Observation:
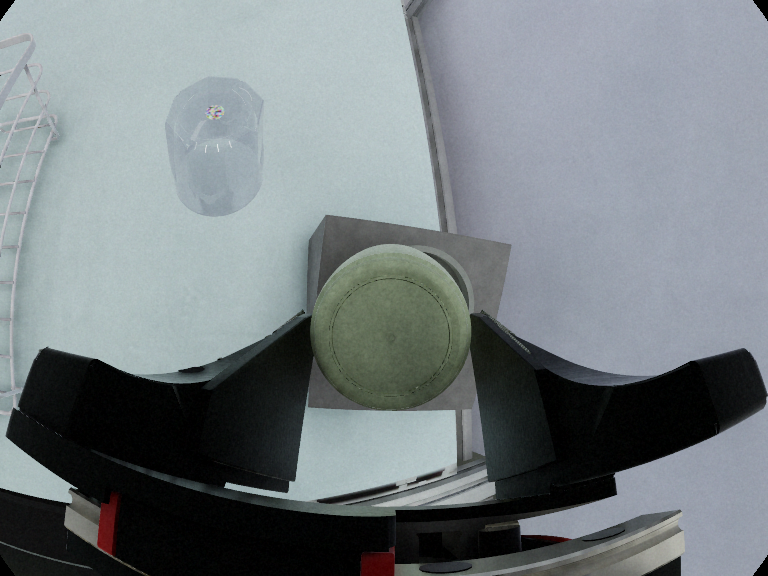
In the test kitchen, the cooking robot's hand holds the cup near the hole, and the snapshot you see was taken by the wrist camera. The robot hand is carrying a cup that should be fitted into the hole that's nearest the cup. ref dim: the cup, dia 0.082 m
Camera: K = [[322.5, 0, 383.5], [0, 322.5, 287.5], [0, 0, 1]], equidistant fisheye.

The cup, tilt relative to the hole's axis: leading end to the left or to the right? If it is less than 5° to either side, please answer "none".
Right

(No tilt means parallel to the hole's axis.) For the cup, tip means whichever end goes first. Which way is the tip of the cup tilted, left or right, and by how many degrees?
Right, 12 degrees

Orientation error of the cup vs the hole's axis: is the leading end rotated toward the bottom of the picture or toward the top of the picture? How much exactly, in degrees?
Down, 11°

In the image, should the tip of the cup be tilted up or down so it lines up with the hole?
up

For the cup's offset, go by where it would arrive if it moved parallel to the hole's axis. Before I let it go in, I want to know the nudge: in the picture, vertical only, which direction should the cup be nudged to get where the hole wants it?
Down

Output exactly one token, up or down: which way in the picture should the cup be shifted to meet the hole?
down

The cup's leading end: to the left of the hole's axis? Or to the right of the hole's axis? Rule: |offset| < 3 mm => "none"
Left

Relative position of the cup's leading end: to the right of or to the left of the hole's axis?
Left

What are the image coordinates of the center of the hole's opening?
(414, 311)

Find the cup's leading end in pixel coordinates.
(390, 308)

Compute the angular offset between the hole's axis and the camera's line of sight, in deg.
24°

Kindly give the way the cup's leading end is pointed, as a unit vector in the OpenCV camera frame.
[0.02, -0.04, 1.00]

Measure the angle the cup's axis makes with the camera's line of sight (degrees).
6°

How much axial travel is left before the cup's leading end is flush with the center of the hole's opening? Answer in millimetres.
12 mm

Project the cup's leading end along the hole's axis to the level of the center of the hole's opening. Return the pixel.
(387, 303)

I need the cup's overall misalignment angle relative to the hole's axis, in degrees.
16°
